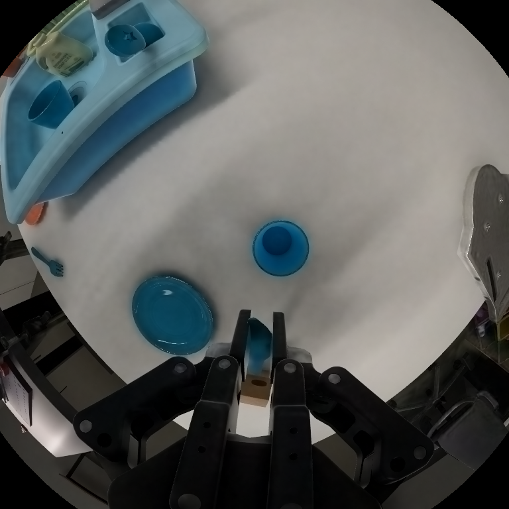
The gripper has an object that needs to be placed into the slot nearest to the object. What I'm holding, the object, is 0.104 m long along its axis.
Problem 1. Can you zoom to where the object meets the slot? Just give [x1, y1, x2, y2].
[200, 310, 300, 410]
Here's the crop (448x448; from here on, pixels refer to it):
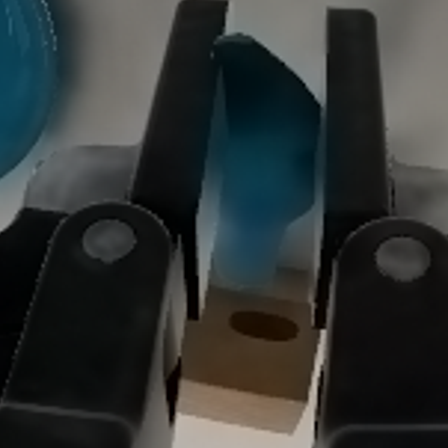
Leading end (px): [243, 282]
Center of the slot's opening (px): [263, 326]
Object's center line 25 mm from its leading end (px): [247, 248]
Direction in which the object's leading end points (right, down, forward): [-0.03, 0.73, 0.68]
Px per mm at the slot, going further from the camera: 4.5
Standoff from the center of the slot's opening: 1.8 mm
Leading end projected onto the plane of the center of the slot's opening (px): [243, 285]

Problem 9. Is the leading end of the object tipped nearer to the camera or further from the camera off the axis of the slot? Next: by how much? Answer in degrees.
3° further

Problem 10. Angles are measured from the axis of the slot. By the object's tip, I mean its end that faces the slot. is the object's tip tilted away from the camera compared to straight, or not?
yes

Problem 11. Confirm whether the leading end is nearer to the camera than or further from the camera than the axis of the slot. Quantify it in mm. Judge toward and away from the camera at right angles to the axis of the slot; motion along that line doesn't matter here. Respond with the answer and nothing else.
8.7 mm further
